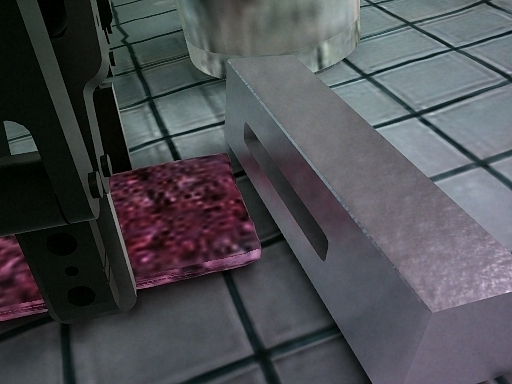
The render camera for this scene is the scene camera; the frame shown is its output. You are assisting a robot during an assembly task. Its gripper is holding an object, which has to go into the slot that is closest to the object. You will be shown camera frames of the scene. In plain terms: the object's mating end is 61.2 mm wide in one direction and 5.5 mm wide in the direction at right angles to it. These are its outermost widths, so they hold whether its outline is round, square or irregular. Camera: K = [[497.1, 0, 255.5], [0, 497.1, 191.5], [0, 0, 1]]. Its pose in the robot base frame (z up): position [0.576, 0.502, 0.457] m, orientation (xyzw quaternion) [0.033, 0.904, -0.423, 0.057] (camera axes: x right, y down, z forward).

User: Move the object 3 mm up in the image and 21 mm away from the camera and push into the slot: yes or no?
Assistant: No. That move goes the wrong way. Swing the object's tail end 3.0 degrees up in the image and 11.6 degrees towards the camera, pivoting on its leading end. Roll it 4.2 degrees clockwise, as seen from its tail end. Move the object 3 mm up in the image and 21 mm towards the camera. Then guide it straight in.
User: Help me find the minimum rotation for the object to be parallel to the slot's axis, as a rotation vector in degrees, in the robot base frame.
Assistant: [2, -9, 7]
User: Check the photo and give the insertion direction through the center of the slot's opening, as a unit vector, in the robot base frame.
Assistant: [-0.92, -0.32, -0.21]
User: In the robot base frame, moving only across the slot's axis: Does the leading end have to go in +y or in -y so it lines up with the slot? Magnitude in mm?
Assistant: 13 mm +y
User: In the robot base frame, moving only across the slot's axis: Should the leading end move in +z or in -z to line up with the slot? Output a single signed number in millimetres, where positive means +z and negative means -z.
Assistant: 15
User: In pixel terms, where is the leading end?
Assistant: (244, 197)
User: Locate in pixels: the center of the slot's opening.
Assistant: (278, 181)
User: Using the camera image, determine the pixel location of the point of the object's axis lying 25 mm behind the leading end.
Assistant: (169, 213)
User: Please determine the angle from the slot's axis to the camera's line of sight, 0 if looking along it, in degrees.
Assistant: 68.9
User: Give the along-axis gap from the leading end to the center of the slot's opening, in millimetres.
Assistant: 5
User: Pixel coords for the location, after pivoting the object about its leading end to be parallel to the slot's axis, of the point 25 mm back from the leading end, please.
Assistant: (169, 209)
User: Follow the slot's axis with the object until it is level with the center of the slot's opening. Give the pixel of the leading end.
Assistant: (257, 195)
